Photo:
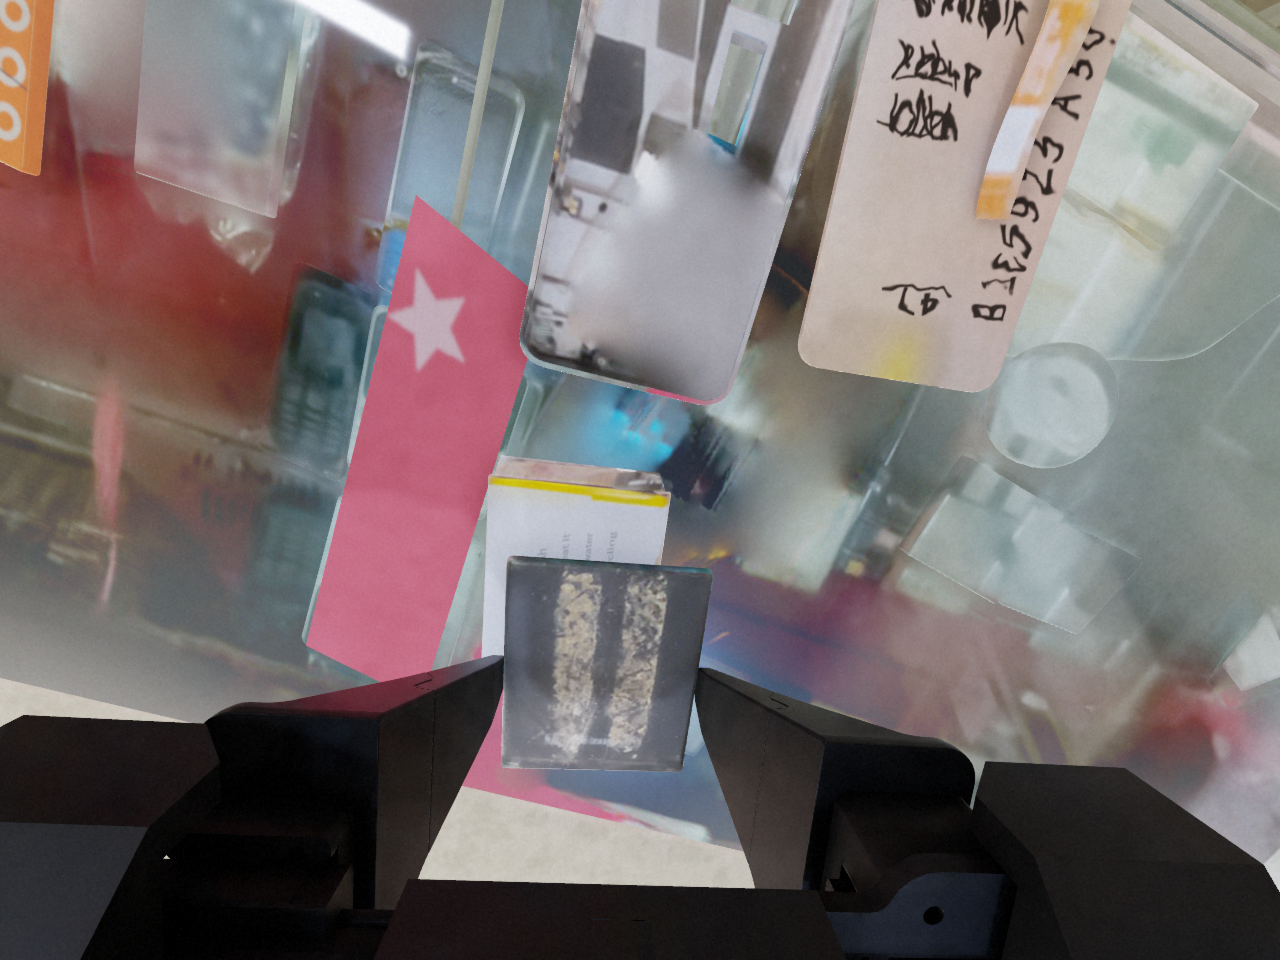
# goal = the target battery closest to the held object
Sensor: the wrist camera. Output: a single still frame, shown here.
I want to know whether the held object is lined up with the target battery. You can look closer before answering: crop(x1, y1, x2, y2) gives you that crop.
crop(380, 350, 860, 830)
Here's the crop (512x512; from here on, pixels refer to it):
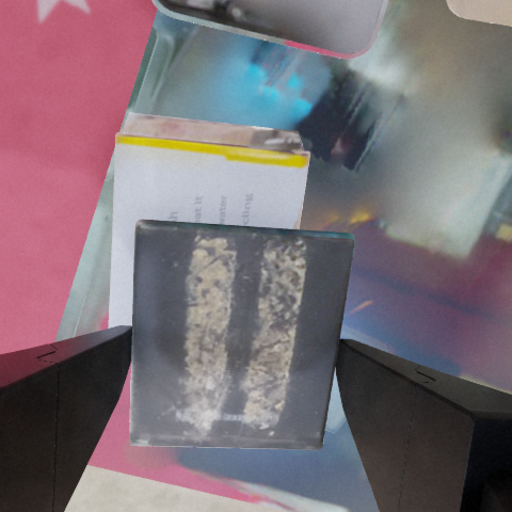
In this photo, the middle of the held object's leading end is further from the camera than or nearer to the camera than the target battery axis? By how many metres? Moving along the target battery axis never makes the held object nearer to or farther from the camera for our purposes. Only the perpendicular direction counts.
further, 0.0114 m
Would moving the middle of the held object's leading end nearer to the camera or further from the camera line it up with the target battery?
nearer
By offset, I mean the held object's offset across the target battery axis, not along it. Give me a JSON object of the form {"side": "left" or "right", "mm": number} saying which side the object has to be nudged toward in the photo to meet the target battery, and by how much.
{"side": "left", "mm": 12.3}
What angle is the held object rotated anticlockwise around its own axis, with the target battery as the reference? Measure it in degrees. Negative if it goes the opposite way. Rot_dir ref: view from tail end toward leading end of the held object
+1.2
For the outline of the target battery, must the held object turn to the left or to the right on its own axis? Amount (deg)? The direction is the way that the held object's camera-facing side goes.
right, 1.2°
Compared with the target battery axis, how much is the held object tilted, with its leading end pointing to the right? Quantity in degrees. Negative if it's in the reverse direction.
-0.4
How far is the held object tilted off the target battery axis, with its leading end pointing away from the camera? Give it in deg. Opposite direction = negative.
+1.1
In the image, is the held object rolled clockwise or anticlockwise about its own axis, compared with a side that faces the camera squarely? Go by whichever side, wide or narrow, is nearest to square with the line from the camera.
clockwise
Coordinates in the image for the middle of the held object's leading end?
(236, 338)
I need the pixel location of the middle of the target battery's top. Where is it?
(203, 262)
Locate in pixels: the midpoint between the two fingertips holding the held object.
(241, 344)
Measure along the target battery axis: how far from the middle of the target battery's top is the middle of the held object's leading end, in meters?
0.0228 m
